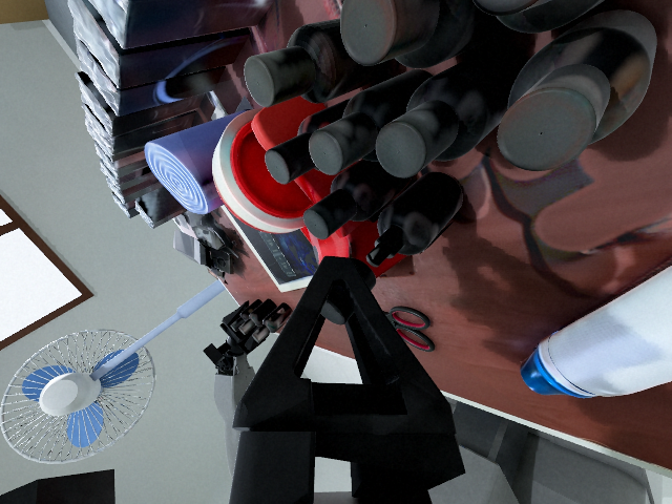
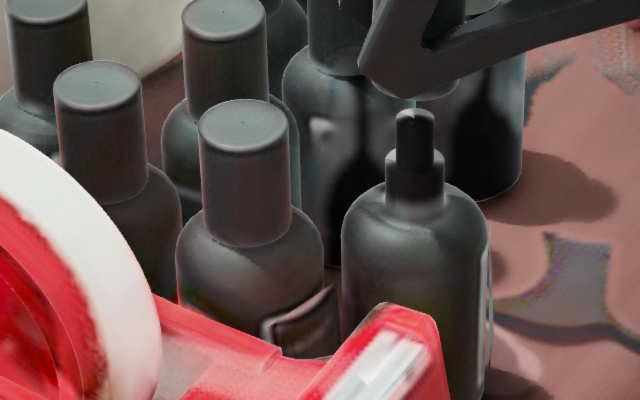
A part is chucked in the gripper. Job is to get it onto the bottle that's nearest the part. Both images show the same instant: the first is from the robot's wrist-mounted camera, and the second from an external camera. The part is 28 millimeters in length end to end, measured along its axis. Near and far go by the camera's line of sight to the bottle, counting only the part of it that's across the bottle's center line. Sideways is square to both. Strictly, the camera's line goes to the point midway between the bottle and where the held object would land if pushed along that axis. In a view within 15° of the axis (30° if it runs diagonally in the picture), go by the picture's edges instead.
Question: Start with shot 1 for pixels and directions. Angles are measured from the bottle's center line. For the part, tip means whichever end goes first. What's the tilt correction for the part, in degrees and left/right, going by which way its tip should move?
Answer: 3° right

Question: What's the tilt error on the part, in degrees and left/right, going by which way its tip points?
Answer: 3° left

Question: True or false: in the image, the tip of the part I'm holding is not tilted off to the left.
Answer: False
